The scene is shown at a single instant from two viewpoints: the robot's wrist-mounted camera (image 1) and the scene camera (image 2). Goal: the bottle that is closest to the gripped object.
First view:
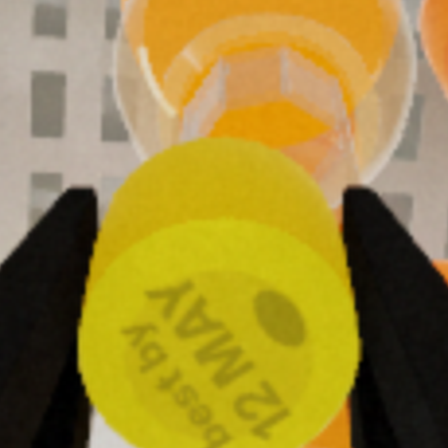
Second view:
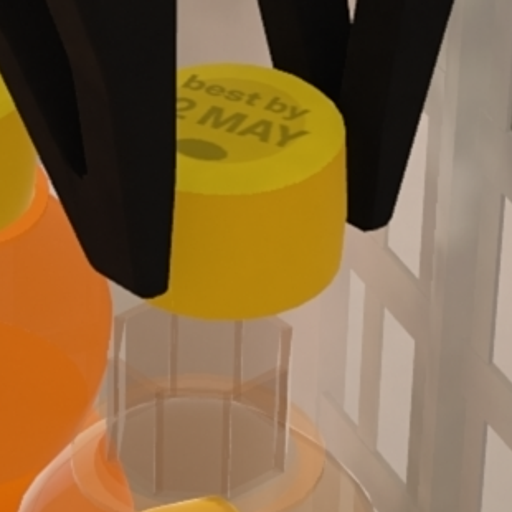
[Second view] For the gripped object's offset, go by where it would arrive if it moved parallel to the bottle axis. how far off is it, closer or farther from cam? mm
farther, 7.2 mm
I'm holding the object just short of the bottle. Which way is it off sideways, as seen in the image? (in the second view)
Right.
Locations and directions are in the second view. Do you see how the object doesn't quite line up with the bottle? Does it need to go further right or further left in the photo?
It needs to go further left.
